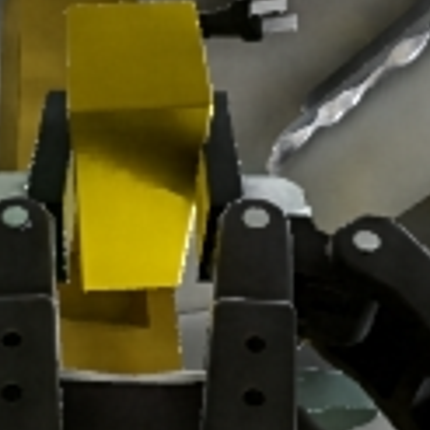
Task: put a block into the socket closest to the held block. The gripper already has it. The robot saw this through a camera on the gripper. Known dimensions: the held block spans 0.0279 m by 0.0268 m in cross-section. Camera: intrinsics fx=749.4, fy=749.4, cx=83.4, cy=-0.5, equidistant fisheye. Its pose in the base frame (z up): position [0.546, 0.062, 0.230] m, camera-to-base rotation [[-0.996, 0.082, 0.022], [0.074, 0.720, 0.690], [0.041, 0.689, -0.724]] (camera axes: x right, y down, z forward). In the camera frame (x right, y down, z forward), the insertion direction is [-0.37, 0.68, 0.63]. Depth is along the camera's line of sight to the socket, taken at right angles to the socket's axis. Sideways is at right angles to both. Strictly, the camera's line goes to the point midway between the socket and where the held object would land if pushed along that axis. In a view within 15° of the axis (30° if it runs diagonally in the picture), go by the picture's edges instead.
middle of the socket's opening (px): [103, 279]
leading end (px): [128, 245]
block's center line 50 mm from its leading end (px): [132, 145]
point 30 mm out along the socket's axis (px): [146, 233]
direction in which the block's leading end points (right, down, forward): [0.03, 0.71, 0.70]
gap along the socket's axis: 1.88 cm
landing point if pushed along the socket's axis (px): [101, 272]
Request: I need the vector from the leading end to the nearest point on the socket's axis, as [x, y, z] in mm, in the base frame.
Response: [-0.2, 0.1, 2.1]
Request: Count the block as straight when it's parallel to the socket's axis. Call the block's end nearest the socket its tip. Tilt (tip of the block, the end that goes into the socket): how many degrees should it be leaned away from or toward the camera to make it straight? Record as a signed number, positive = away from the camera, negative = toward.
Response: -17°
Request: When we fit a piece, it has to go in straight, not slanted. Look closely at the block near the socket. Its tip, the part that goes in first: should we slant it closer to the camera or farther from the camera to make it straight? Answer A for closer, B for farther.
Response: A
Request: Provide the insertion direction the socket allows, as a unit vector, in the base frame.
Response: [0.44, 0.90, 0.00]
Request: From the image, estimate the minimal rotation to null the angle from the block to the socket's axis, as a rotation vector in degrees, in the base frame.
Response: [1, 0, -23]
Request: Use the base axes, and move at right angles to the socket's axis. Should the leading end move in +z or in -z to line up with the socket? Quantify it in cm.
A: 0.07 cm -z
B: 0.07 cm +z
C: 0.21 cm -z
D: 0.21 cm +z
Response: D
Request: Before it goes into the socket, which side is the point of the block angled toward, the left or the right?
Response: It's angled toward the right.
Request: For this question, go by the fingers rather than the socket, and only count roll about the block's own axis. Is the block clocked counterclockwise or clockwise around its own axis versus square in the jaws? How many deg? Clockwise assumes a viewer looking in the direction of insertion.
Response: counterclockwise, 5 deg
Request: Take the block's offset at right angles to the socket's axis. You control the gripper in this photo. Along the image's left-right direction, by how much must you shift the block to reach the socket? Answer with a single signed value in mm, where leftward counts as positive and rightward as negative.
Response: -1.6 mm
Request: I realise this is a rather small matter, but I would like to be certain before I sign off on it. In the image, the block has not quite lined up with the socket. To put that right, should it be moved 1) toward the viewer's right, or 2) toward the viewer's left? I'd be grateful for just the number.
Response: 1
